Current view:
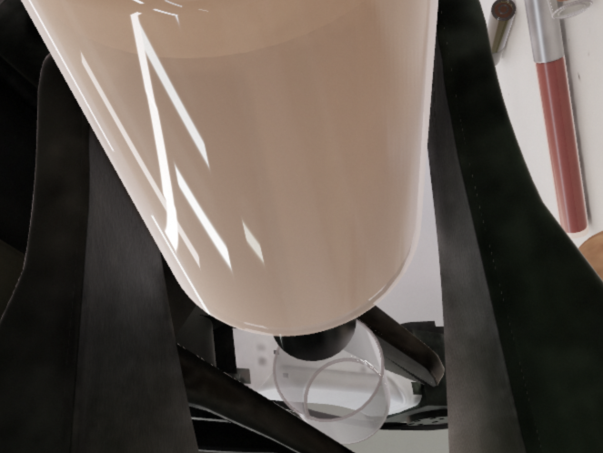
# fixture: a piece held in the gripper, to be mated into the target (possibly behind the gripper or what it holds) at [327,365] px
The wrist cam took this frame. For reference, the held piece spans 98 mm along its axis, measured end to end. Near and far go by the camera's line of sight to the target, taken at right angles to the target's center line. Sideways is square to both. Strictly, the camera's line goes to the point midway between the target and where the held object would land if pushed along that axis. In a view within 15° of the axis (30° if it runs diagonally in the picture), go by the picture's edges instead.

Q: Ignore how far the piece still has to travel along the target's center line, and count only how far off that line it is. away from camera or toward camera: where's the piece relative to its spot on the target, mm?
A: away from camera, 4.4 mm
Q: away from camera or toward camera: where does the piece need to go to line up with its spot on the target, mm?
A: toward camera, 4.4 mm
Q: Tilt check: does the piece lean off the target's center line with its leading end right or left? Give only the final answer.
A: left
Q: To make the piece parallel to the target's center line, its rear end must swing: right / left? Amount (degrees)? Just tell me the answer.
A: left, 6°
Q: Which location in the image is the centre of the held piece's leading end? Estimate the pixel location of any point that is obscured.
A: (313, 323)
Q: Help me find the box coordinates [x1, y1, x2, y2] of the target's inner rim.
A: [275, 315, 381, 418]
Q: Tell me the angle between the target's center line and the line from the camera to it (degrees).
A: 20°
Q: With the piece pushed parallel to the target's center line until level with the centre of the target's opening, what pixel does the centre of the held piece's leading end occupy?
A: (324, 343)
